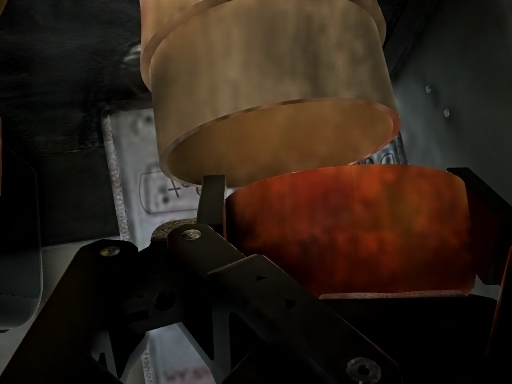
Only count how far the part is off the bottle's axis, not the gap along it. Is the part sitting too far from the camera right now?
Yes

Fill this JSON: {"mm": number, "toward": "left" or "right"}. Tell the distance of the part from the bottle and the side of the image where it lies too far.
{"mm": 15.2, "toward": "right"}

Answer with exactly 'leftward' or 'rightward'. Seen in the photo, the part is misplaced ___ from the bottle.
rightward

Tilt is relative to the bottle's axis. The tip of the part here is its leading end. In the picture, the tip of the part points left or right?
right

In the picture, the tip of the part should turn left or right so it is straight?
left

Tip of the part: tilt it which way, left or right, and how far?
7° to the left
